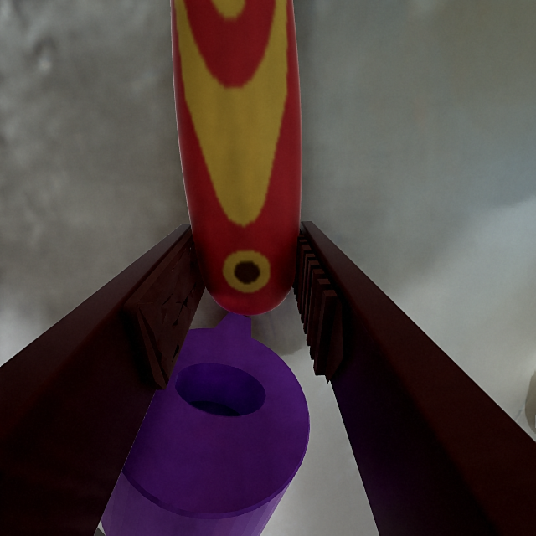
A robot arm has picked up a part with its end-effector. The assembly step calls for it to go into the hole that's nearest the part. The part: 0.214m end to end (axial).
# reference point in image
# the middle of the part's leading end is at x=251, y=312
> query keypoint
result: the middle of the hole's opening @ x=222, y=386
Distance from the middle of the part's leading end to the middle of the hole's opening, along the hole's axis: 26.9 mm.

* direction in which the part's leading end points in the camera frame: [0.03, 0.93, 0.38]
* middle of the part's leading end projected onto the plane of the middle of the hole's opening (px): x=231, y=370
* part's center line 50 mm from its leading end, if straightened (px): x=303, y=161
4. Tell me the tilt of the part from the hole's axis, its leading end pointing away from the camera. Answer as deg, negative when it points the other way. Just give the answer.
5
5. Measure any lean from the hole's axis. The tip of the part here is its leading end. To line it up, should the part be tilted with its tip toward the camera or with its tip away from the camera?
Tilt it 5° with its tip toward the camera.
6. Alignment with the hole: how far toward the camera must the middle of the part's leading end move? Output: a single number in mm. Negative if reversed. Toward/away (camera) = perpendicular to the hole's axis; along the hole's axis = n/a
8.5
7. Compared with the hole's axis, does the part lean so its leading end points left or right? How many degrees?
right, 19 degrees
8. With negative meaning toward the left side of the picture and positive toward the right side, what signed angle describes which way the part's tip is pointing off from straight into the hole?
+19°
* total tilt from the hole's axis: 20 degrees
